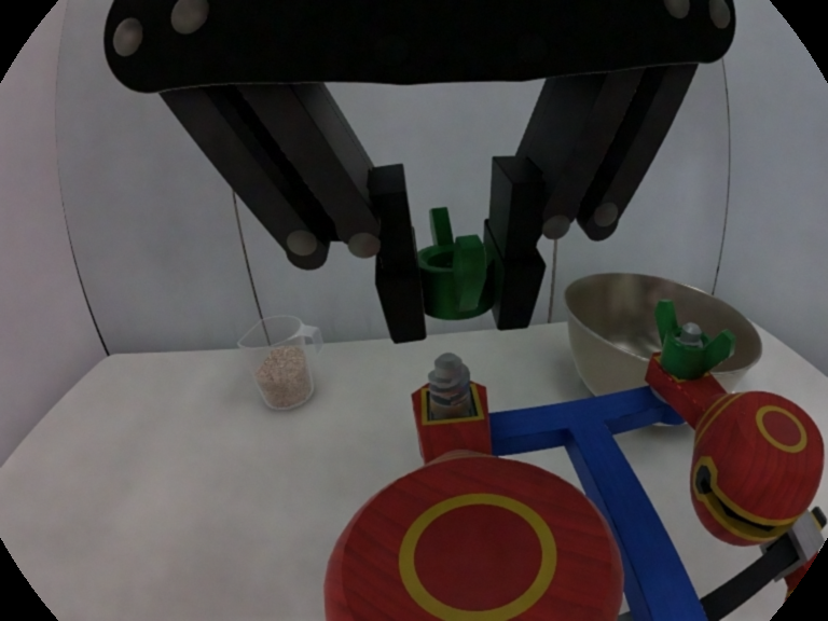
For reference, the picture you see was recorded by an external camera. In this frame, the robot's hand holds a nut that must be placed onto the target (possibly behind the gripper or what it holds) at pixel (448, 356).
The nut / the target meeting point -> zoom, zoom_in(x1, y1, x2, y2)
zoom_in(350, 200, 560, 410)
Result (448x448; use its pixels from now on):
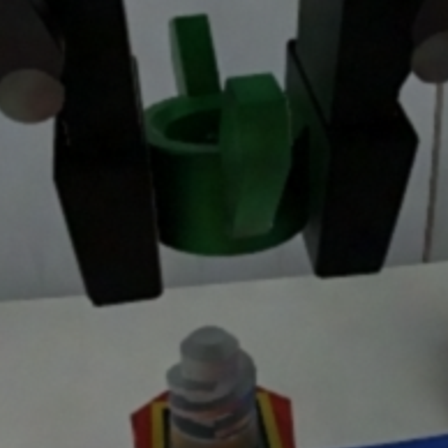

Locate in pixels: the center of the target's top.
(209, 335)

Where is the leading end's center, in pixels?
(226, 214)

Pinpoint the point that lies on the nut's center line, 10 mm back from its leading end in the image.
(221, 126)

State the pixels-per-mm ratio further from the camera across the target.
4.7

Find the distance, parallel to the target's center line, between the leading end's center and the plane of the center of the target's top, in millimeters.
15.3 mm

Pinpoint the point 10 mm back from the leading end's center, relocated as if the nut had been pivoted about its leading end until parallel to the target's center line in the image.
(223, 123)

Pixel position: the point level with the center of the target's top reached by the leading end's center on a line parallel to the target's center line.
(227, 336)

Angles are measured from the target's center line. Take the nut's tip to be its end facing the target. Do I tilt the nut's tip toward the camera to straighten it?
Yes.

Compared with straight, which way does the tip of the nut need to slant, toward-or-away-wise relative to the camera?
Toward the camera

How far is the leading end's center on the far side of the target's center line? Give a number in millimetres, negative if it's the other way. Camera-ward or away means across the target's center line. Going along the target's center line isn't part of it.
-0.4

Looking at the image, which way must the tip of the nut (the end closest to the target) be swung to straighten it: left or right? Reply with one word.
left

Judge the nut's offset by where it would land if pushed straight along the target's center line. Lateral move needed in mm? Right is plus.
-2.1 mm

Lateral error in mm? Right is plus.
2.1 mm

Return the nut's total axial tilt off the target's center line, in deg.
6
